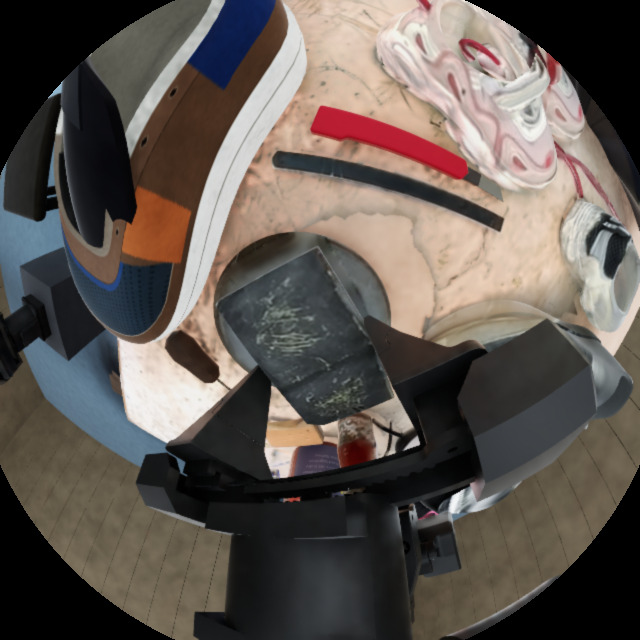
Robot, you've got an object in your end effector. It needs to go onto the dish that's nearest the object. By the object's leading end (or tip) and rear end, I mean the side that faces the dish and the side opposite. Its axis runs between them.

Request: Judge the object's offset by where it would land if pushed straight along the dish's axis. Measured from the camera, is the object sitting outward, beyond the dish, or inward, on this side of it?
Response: Inward
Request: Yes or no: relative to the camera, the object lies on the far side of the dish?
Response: No
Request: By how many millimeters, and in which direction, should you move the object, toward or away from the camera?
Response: 7.3 mm away from the camera
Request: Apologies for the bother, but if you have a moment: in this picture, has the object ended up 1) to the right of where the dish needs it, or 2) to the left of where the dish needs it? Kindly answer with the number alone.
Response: 1
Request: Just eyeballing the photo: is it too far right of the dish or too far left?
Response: It's too far right.
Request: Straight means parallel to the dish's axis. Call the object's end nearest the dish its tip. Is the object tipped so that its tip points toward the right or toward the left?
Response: Its tip points toward the right.
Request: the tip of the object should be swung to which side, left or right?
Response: left
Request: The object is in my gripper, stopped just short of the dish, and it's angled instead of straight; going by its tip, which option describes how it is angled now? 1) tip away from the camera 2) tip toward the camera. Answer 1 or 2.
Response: 1
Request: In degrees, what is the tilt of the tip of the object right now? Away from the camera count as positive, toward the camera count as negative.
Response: +3°
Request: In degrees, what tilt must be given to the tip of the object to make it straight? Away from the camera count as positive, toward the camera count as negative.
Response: -3°
